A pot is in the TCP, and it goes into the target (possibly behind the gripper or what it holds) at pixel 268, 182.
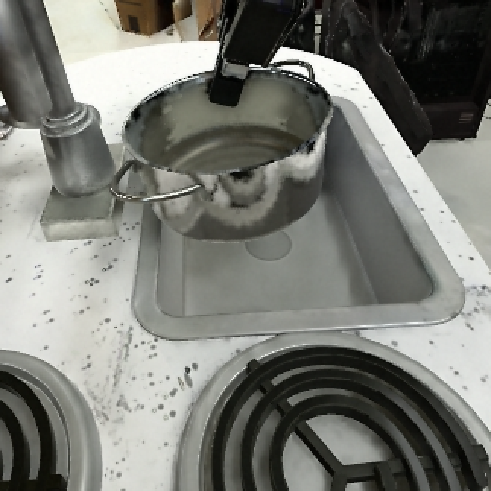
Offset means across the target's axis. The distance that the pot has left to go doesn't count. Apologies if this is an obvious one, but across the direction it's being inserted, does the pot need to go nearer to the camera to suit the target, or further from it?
further
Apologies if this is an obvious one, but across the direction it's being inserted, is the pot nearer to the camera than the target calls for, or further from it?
nearer
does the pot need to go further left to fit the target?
no
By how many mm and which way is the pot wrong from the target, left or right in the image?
24.0 mm left
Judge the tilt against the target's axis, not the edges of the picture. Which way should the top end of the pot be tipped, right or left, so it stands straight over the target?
It should be tipped right.
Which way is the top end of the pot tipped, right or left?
It's tipped left.
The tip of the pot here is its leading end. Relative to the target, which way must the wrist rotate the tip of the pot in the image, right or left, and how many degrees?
Left, 5 degrees
